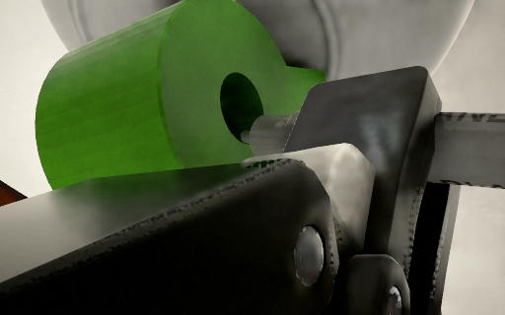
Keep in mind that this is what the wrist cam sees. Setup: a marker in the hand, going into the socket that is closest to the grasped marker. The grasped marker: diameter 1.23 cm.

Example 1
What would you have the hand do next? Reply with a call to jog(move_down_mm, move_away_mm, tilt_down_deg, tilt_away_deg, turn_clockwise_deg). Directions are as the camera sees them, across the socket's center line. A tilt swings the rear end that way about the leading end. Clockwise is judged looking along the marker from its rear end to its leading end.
jog(-6.1, 8.0, -11, 11, 0)
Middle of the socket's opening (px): (243, 108)
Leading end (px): (242, 136)
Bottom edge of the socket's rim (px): (252, 143)
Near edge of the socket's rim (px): (221, 112)
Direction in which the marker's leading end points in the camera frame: [-0.73, -0.07, 0.68]
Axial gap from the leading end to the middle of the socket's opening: 3 mm
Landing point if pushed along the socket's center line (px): (230, 139)
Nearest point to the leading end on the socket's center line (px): (254, 105)
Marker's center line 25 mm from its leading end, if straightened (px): (345, 112)
